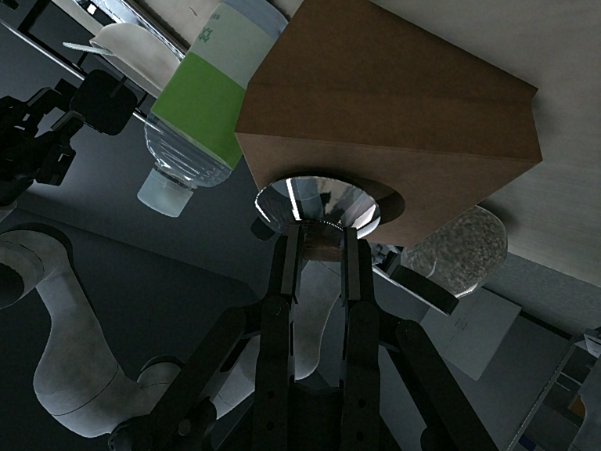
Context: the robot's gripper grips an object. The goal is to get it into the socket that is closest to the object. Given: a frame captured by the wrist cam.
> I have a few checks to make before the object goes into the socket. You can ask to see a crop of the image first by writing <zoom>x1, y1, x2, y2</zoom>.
<zoom>120, 20, 480, 380</zoom>
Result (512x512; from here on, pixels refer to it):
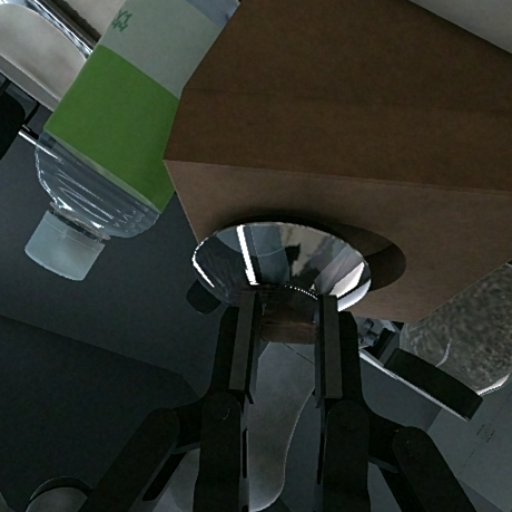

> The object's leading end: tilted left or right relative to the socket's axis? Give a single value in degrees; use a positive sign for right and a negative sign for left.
-1

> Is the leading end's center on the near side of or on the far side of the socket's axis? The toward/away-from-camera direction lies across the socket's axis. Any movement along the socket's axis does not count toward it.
near side

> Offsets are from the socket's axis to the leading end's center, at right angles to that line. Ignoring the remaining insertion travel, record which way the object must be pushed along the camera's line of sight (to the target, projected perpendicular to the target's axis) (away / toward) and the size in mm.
Away, 9.0 mm

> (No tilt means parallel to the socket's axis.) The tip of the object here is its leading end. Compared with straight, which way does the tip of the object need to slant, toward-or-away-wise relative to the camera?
Toward the camera

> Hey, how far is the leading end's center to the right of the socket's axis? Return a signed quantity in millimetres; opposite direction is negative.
-16.4

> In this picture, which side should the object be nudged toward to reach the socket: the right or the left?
It should be nudged toward the right.
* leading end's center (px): (280, 266)
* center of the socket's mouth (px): (315, 266)
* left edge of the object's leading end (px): (205, 259)
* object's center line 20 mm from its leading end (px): (276, 304)
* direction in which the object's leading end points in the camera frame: [0.13, -0.87, 0.47]
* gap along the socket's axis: 6.1 mm
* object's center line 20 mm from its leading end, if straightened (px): (275, 307)
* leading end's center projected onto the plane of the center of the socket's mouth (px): (282, 254)
